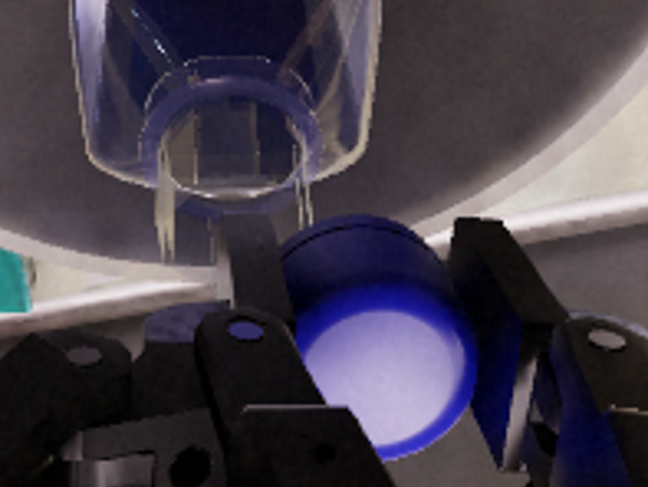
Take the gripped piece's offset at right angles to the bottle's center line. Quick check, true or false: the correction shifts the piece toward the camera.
True
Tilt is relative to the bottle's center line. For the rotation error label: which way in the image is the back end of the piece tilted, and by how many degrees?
Right, 3°
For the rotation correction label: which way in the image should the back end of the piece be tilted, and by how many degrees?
Left, 3°
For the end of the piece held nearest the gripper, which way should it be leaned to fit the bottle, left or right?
left
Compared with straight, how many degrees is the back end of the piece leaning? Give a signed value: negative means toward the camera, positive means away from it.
-18°
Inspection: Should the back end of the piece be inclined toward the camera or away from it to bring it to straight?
The back end should be inclined 18° away from the camera.
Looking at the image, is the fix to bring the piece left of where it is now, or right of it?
The fix is to bring it left.
